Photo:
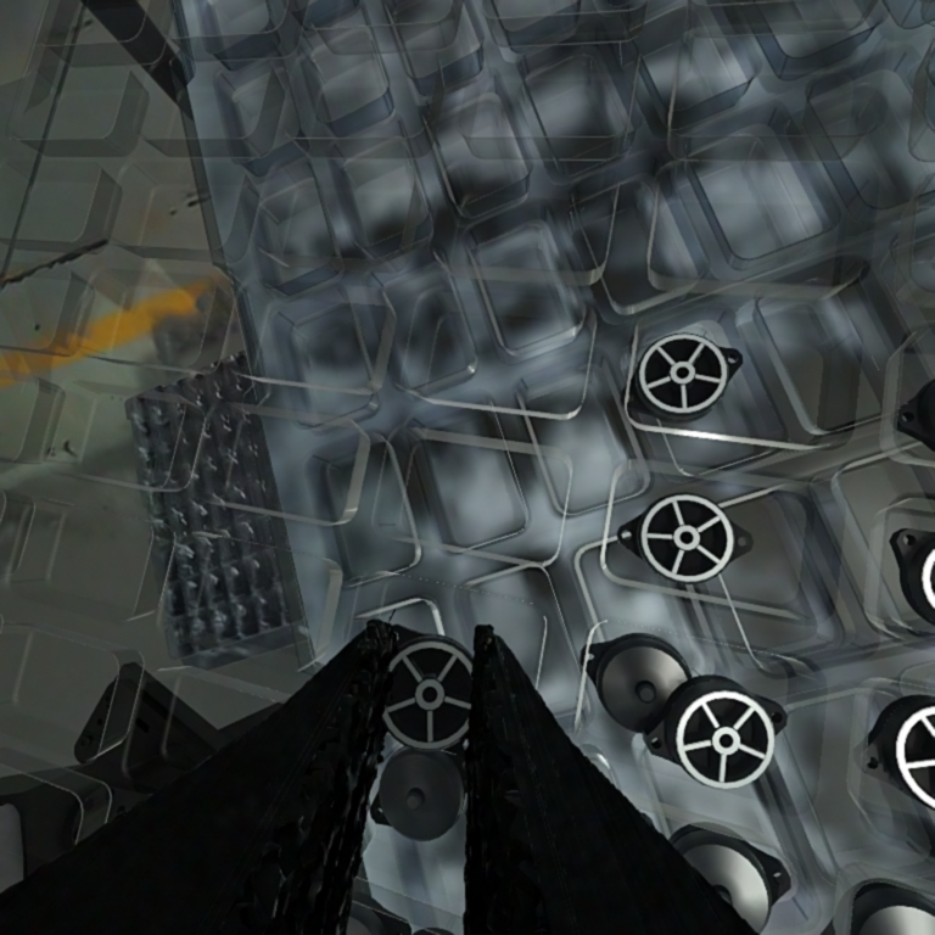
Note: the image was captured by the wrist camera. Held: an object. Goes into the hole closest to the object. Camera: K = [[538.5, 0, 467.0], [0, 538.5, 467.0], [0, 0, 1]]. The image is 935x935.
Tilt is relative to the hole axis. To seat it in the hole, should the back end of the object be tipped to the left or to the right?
left

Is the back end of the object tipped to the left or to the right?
right

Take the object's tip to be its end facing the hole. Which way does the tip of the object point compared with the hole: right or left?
Left

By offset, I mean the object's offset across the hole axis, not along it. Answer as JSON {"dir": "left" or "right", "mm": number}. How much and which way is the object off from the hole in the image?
{"dir": "right", "mm": 1.6}

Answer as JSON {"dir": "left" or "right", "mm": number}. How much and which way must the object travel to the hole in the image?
{"dir": "left", "mm": 1.6}

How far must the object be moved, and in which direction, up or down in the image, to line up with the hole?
4.8 mm up

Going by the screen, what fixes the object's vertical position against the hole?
Bring it higher

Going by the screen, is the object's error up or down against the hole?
The error is down on the screen.
